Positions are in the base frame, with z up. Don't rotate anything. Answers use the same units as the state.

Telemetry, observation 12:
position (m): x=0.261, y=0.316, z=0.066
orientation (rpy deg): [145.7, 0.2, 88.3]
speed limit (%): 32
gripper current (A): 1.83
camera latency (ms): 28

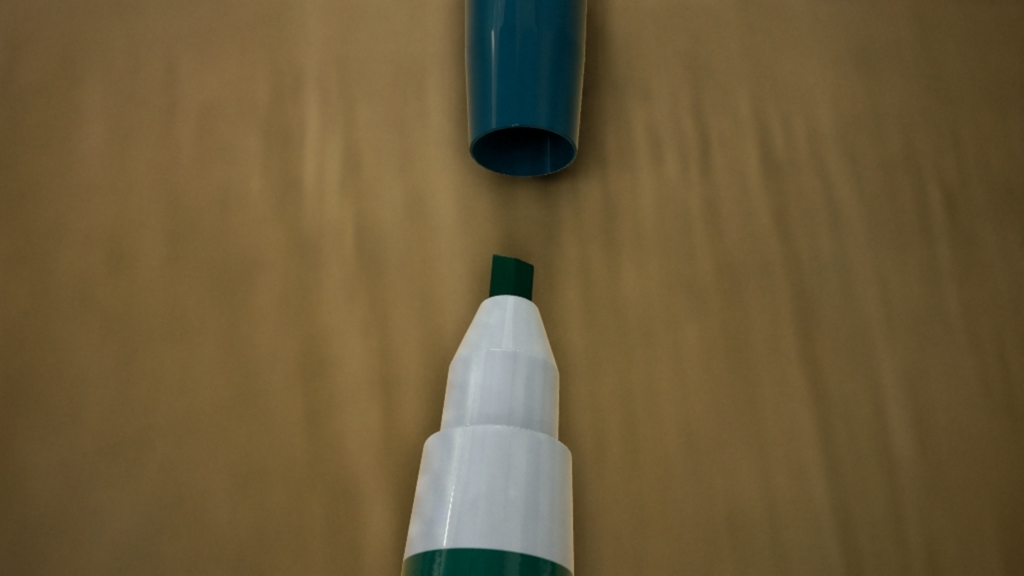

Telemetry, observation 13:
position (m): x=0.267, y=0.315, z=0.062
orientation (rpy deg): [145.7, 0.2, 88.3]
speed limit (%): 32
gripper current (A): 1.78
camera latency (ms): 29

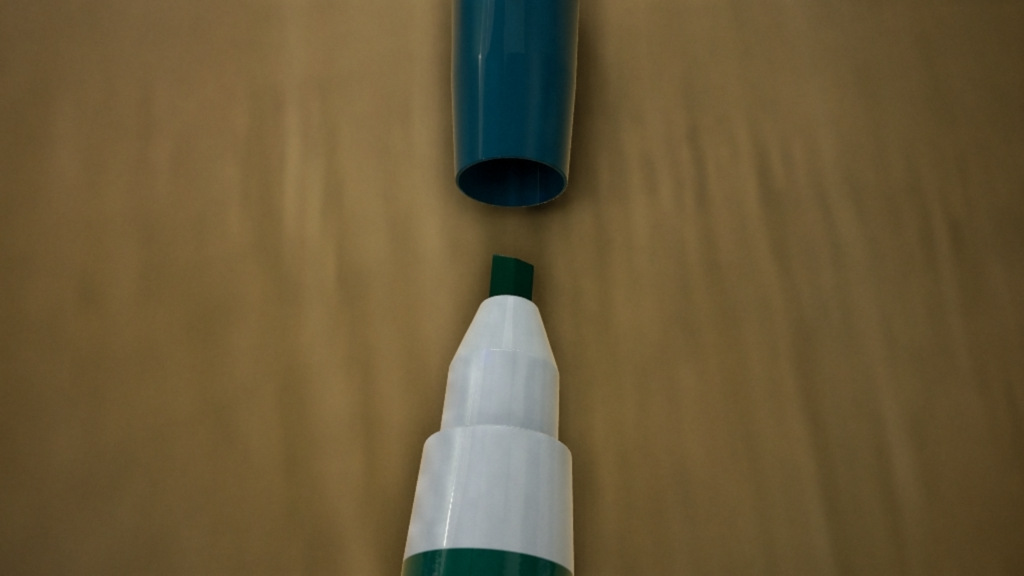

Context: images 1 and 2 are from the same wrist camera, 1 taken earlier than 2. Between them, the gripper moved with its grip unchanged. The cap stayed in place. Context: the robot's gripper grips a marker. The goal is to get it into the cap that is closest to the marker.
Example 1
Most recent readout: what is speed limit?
32%
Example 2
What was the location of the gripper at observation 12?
x=0.261, y=0.316, z=0.066
